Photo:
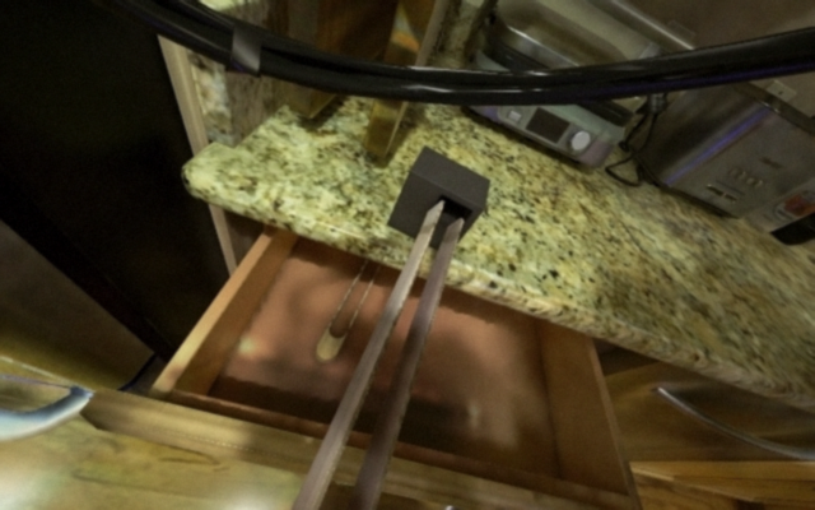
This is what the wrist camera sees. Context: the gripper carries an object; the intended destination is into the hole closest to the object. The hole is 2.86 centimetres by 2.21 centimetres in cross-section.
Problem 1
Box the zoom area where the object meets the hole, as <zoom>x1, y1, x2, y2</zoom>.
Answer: <zoom>370, 160, 530, 320</zoom>
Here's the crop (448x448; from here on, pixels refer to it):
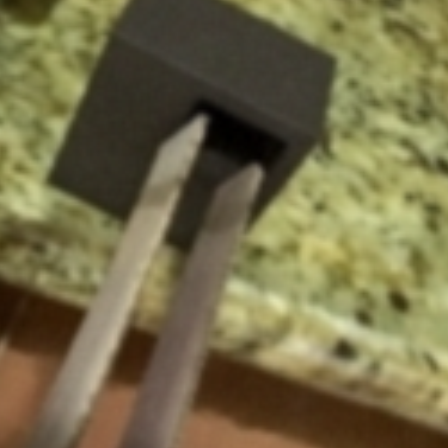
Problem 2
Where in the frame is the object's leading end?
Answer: (212, 155)
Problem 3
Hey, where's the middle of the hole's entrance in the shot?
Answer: (226, 147)
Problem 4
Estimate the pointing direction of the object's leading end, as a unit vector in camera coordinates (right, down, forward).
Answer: [0.32, -0.69, 0.65]
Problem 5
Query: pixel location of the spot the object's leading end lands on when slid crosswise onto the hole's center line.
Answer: (224, 152)
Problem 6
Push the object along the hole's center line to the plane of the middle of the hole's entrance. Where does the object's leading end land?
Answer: (214, 151)
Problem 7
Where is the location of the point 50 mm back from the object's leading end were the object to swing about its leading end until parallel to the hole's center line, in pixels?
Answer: (171, 274)
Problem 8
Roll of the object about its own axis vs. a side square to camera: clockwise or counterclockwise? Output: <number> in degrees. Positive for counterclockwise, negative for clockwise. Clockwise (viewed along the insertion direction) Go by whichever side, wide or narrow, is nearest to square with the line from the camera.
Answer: -28
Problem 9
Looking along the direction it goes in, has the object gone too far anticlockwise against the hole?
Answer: No
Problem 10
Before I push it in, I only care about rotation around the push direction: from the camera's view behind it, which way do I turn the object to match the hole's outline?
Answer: Counterclockwise
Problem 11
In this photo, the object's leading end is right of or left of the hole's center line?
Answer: Left
